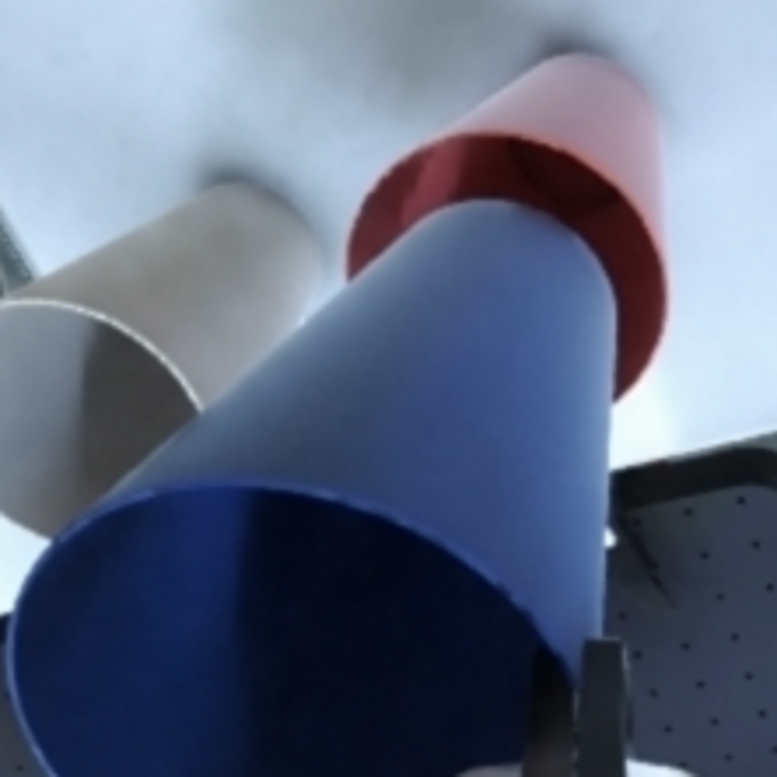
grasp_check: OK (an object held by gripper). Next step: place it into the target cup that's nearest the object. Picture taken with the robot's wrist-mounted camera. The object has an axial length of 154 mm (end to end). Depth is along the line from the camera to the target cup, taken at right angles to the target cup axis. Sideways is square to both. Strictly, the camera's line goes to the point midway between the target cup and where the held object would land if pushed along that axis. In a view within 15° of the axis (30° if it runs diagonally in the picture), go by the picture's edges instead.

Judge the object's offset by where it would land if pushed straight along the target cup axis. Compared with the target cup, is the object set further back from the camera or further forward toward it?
Further forward

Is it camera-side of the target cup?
Yes.
